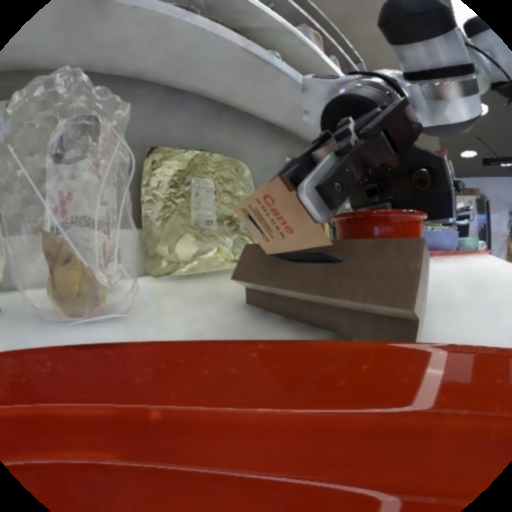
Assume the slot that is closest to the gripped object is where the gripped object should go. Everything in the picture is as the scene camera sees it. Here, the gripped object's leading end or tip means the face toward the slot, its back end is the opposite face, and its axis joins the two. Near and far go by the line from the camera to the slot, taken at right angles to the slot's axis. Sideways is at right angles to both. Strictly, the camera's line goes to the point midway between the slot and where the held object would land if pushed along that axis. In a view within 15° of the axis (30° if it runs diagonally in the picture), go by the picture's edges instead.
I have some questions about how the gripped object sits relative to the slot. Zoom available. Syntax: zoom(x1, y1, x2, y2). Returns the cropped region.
zoom(220, 140, 410, 330)
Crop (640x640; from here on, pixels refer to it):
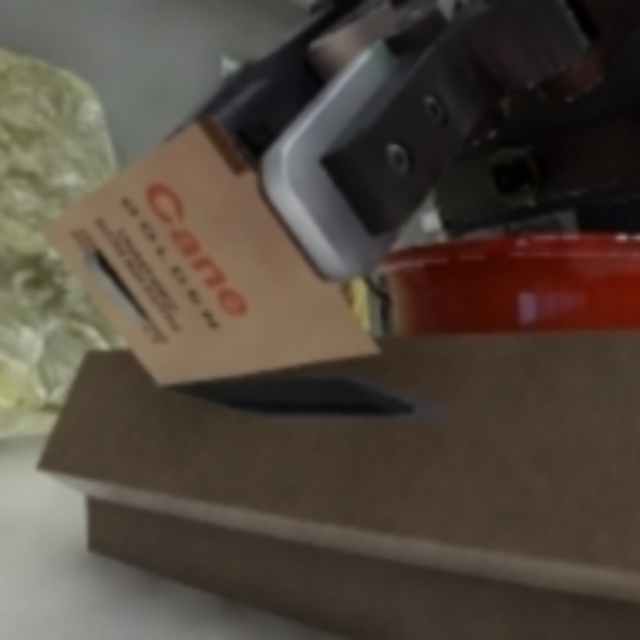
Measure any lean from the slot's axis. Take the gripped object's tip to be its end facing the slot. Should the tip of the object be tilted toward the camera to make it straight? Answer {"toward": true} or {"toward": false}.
{"toward": false}
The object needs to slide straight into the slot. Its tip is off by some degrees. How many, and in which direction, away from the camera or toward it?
18 degrees, toward the camera.
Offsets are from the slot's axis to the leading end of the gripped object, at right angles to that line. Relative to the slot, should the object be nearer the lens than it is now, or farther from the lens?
Farther
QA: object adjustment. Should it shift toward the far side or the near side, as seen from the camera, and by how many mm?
Far side, 6.9 mm
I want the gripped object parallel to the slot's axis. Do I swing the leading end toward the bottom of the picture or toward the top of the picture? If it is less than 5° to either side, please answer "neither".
Up
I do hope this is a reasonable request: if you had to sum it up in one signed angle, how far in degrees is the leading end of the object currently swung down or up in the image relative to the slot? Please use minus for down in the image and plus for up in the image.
-16°
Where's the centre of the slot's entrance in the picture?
[266, 395]
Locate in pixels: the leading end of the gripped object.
[250, 372]
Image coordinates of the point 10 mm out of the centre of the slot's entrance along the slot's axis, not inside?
[234, 371]
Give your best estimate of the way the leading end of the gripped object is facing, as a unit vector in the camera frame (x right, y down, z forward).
[0.61, 0.75, 0.26]
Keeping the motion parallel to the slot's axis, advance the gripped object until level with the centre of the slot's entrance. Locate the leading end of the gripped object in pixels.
[290, 402]
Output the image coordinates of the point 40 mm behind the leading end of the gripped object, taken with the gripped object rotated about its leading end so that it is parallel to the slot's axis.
[84, 252]
